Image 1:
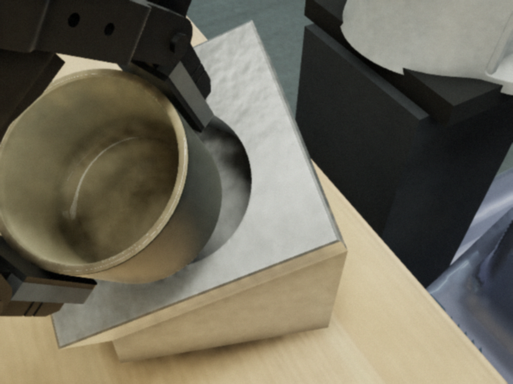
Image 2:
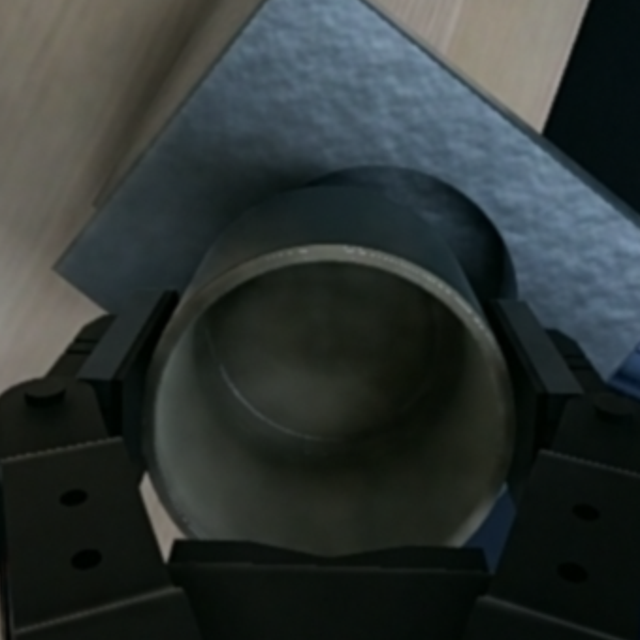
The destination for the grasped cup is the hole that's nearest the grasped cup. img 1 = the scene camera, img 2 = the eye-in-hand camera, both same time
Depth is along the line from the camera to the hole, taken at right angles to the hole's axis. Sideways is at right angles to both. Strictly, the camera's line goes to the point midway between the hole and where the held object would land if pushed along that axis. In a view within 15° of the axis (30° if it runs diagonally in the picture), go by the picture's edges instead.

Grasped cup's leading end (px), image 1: (141, 200)
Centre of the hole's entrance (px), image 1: (172, 184)
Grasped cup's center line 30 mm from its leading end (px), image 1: (99, 175)
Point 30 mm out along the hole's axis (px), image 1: (134, 165)
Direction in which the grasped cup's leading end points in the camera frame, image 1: [0.19, 0.24, 0.95]
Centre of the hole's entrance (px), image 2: (378, 300)
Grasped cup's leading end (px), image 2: (330, 322)
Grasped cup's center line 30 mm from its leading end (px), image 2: (328, 399)
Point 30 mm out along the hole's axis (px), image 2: (374, 365)
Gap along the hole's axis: 13.1 mm
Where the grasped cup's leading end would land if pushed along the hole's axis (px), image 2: (334, 297)
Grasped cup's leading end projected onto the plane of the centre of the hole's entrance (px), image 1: (157, 206)

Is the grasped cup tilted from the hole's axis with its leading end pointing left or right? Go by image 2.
Left

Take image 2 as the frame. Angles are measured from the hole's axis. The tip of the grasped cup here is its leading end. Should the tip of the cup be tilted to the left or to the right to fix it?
The tip should be tilted to the right.

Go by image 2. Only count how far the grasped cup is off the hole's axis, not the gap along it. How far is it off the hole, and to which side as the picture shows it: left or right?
9.1 mm to the left

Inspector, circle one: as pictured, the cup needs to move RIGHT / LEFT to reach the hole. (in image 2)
Right
